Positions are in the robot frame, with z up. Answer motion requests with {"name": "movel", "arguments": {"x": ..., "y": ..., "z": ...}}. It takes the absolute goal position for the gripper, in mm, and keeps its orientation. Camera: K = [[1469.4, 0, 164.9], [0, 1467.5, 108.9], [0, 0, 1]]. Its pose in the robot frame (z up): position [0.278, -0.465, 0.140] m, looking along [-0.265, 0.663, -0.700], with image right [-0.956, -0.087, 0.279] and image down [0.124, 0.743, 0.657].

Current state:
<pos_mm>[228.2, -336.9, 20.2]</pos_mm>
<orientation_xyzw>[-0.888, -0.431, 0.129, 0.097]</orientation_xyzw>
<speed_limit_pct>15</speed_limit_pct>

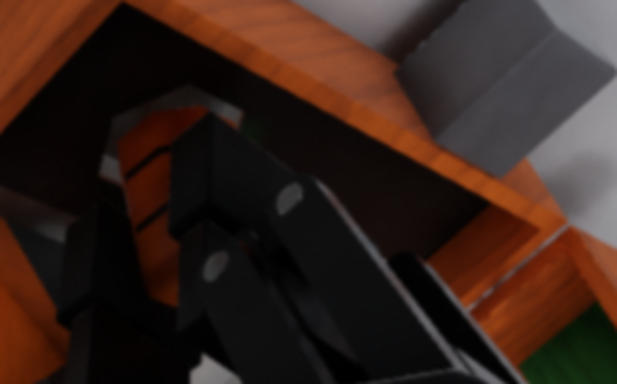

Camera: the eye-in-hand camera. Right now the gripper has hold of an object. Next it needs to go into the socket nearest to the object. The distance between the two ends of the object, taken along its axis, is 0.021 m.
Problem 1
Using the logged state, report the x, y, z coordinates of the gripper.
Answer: [228.2, -336.9, 20.2]
